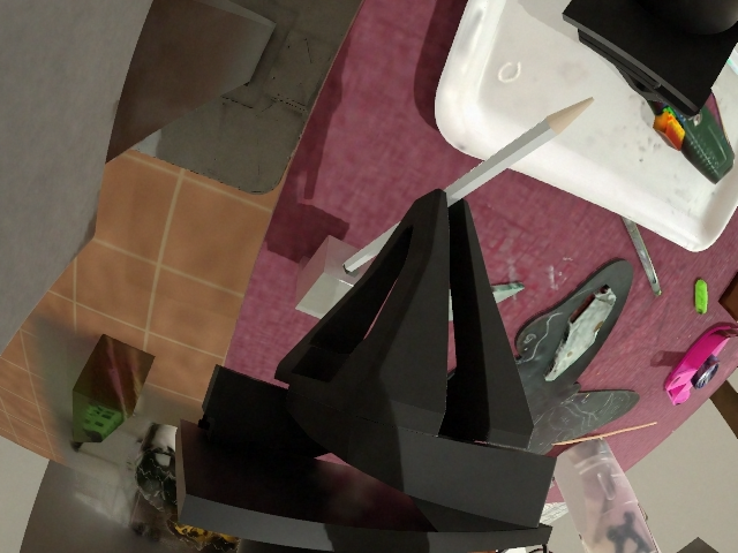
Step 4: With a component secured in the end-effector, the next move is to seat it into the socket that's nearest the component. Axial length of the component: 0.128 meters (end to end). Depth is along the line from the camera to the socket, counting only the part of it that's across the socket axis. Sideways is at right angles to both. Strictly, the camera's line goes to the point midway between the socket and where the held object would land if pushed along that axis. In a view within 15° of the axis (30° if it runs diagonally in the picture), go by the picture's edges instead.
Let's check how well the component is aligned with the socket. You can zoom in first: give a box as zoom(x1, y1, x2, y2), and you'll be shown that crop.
zoom(300, 210, 420, 330)
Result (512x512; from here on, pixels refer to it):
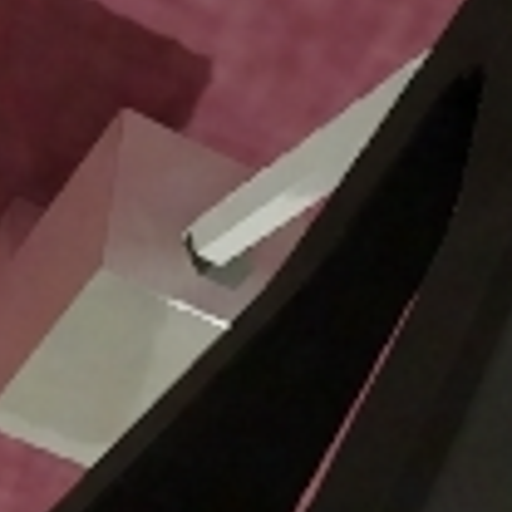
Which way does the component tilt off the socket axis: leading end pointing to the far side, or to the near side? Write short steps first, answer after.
If it were straight, the component would be seen about 51° from end-on
It's seen about 35° from end-on
Its back end leans 51 - 35 = 16° to the near side, so its leading end points to the far side
=> Far side
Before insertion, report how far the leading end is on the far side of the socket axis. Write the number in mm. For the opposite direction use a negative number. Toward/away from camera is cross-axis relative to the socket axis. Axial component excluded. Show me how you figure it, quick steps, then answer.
Leading end at [214, 238], socket at [218, 253]
Gap along the axis ≈ 7.7 mm
Pushed straight in, it lands at [179, 278]
Its miss has a component of 44.6 px to the near side
Scale that way ≈ 5.53 px/mm
Offset = 44.6 / 5.53 = 8.1 mm
=> -8.1
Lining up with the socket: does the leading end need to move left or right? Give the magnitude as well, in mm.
Right, 1.5 mm
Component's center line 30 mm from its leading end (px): [361, 134]
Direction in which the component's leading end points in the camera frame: [-0.51, 0.31, 0.80]
